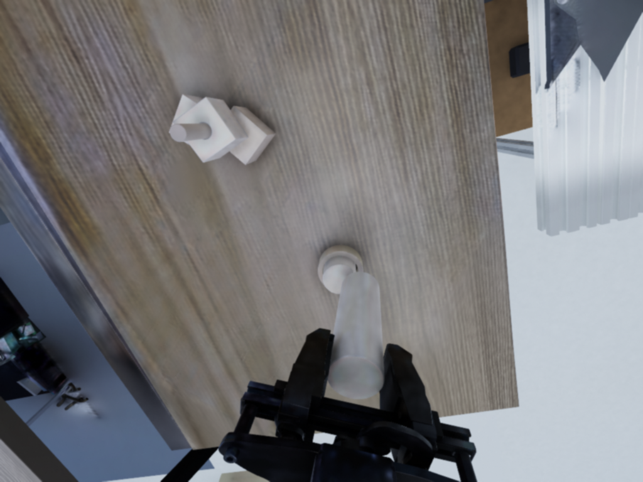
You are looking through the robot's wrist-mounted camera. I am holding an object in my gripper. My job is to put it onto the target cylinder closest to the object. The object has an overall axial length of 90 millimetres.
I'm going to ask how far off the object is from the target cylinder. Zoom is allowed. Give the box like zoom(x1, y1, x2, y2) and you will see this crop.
zoom(270, 210, 470, 410)
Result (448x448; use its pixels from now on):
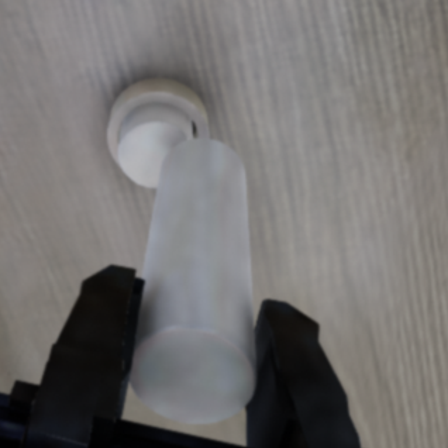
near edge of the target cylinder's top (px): (154, 121)
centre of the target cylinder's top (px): (155, 156)
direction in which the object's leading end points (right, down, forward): [0.15, -0.37, 0.92]
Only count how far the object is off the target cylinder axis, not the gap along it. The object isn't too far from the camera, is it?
No, it isn't.
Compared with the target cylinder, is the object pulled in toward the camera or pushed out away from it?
Pulled in
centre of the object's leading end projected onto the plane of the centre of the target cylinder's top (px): (200, 150)
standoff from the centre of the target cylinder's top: 18.5 mm
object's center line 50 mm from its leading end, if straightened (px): (210, 266)
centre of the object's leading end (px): (202, 175)
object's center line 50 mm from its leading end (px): (197, 266)
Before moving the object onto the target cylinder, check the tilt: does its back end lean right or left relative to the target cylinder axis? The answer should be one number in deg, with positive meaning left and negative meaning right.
4
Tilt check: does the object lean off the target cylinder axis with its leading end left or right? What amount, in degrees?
right, 4°
